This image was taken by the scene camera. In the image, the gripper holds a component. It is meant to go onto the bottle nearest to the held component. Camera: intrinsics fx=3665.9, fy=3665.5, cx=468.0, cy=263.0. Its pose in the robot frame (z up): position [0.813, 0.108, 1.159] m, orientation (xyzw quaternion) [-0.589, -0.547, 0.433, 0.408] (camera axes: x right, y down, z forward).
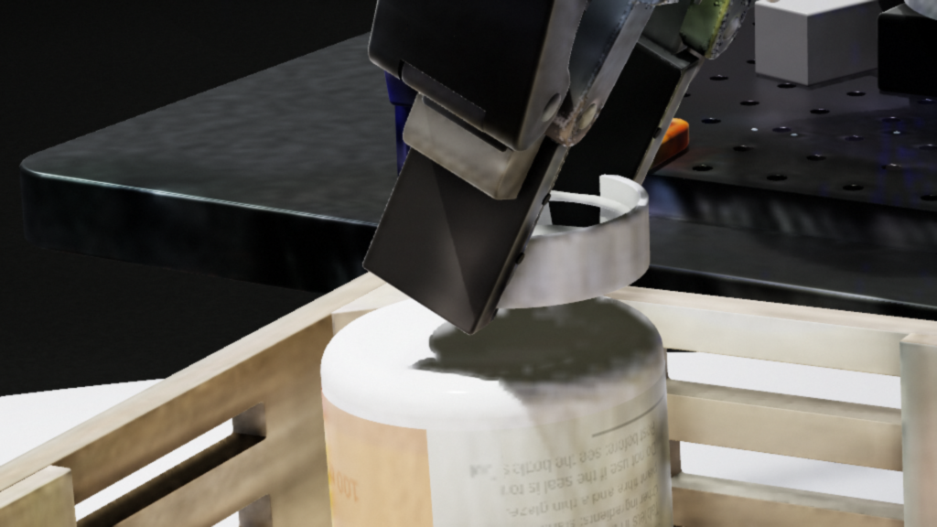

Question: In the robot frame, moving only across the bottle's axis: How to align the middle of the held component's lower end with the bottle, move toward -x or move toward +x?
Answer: -x
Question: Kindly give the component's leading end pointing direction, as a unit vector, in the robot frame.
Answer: [0.00, 0.00, -1.00]
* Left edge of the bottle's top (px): (328, 341)
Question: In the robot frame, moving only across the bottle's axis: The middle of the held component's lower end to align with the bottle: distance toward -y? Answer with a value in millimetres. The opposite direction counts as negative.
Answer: +6.3
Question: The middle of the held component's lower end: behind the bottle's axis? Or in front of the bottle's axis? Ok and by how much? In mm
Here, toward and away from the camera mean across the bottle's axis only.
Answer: 2.1 mm in front
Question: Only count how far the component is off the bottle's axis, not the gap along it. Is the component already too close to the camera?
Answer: Yes
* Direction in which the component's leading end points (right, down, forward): [0.07, 0.95, 0.29]
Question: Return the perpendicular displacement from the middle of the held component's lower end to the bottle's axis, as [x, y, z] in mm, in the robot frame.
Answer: [-2.2, -6.3, 0.0]
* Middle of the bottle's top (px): (490, 331)
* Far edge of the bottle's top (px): (487, 283)
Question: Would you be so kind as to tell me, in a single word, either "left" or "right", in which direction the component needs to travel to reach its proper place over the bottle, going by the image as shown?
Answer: left
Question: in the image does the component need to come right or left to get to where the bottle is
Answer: left
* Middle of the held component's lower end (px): (526, 271)
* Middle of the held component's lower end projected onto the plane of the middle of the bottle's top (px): (530, 332)
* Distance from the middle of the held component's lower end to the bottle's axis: 6.7 mm
